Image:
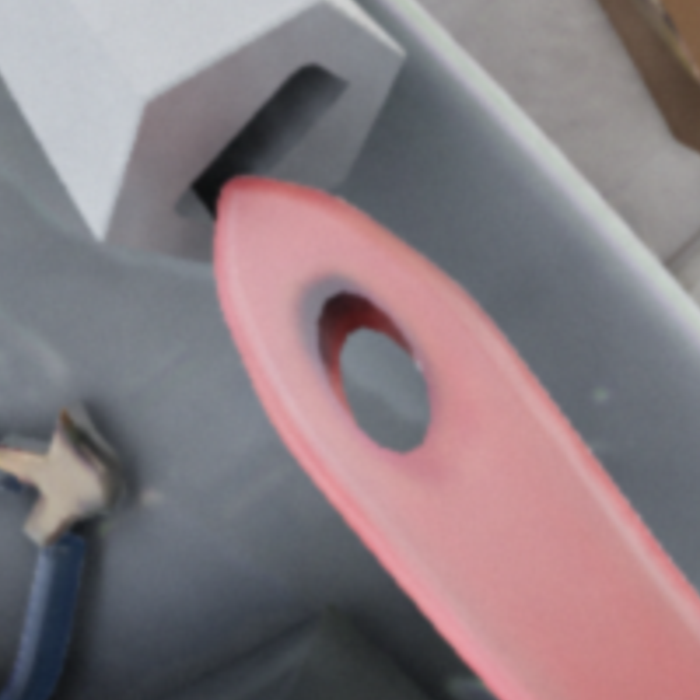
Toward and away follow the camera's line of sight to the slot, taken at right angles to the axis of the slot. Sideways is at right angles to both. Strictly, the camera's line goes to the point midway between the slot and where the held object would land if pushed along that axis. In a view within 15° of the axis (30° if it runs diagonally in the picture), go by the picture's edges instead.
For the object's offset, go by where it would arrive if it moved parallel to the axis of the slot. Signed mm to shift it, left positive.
-6 mm
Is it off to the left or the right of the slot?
left
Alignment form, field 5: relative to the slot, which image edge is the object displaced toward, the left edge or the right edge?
Left edge
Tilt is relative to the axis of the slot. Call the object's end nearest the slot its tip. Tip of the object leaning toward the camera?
No
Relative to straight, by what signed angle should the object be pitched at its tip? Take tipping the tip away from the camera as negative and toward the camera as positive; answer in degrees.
+4°
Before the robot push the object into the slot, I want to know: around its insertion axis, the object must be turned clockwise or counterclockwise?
Counterclockwise
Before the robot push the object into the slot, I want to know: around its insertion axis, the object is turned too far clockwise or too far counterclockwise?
Too far clockwise
